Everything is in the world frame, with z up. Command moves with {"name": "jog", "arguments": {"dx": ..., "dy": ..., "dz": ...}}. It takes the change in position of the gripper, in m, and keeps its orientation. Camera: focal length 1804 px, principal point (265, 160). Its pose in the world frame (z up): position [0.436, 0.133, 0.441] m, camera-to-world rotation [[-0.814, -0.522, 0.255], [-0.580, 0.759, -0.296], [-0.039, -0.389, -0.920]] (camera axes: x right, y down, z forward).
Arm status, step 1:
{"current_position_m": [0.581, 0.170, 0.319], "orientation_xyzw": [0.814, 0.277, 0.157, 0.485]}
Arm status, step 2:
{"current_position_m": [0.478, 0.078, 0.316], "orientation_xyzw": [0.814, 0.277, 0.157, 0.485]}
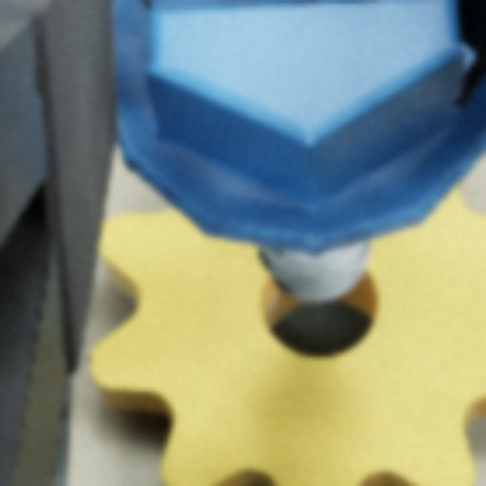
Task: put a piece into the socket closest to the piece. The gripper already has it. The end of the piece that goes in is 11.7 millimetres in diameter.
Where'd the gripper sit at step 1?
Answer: [0.581, 0.170, 0.319]
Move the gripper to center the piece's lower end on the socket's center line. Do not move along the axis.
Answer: {"name": "jog", "arguments": {"dx": 0.001, "dy": -0.001, "dz": 0.000}}
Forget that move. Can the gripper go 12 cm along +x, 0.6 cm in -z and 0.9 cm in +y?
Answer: {"name": "jog", "arguments": {"dx": 0.120, "dy": 0.009, "dz": -0.006}}
